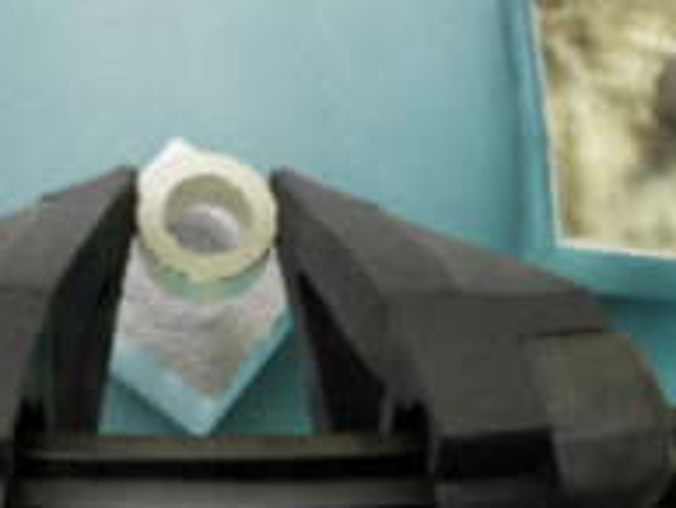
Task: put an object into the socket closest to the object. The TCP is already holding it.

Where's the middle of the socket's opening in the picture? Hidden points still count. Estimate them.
(179, 264)
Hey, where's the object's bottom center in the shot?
(203, 241)
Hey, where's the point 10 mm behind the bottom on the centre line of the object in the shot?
(206, 219)
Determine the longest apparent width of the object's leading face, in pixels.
134
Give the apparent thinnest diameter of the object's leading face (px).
121
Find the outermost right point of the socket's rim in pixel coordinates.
(244, 272)
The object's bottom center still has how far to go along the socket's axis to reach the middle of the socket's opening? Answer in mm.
19 mm
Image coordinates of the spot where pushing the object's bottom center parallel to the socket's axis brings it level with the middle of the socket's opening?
(197, 282)
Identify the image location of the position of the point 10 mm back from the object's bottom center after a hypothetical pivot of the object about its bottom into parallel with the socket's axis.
(207, 217)
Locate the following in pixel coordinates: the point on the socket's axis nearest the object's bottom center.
(183, 221)
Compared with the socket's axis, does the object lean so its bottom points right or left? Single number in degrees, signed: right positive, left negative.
0
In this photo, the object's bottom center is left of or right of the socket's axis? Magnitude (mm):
4 mm right
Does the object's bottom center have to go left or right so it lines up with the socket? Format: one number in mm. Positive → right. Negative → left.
-4
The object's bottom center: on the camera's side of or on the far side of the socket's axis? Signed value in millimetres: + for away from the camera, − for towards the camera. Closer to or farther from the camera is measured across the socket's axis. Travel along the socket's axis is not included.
-4
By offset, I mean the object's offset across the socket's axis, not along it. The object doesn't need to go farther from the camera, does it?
Yes, it does.
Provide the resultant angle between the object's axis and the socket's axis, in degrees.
2
